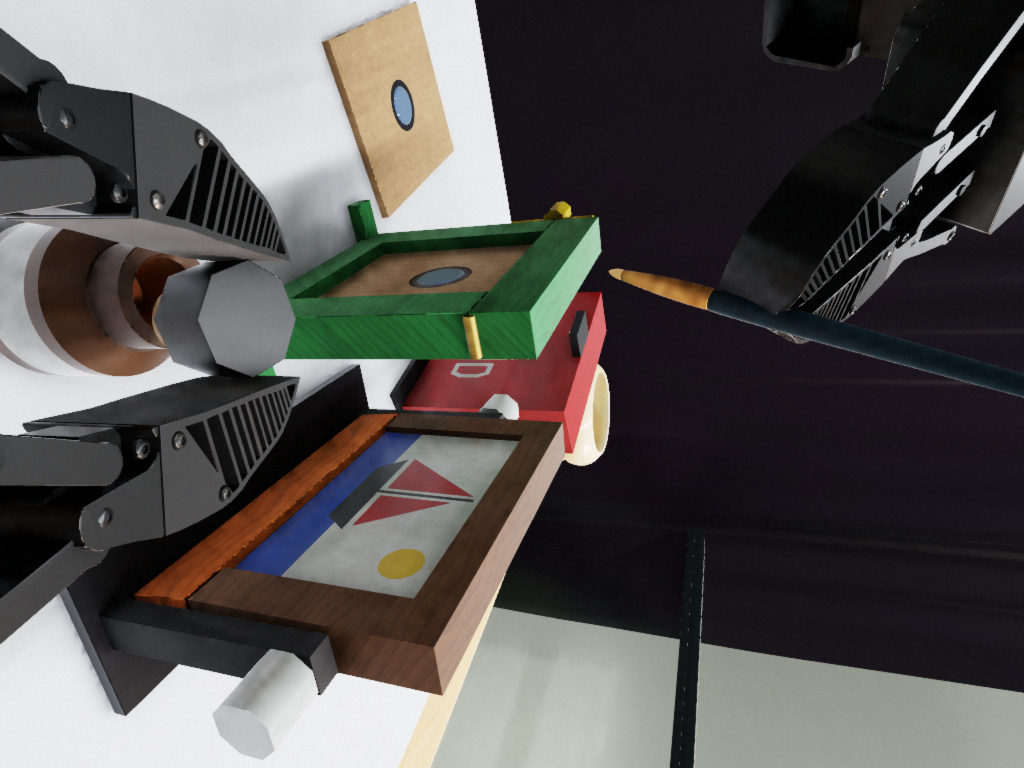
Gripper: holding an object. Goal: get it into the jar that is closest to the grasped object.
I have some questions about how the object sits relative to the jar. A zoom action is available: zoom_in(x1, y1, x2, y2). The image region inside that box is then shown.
zoom_in(0, 150, 300, 450)
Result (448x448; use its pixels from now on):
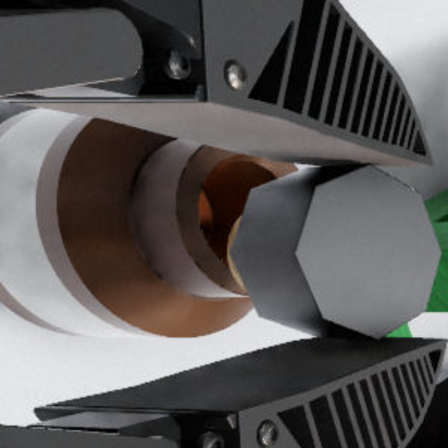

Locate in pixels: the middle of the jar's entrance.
[252, 215]

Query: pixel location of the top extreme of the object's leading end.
[267, 202]

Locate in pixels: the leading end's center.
[273, 253]

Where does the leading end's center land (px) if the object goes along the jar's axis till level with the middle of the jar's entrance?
[220, 255]

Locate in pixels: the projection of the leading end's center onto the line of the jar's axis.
[304, 213]

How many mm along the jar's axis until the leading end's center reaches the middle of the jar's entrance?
14.2 mm

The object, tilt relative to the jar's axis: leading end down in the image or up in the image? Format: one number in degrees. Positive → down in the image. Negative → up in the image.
0

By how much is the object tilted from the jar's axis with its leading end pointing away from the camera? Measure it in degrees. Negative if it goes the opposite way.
8

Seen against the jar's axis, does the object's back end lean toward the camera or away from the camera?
toward

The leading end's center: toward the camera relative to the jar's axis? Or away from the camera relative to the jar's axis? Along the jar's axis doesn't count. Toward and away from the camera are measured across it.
toward
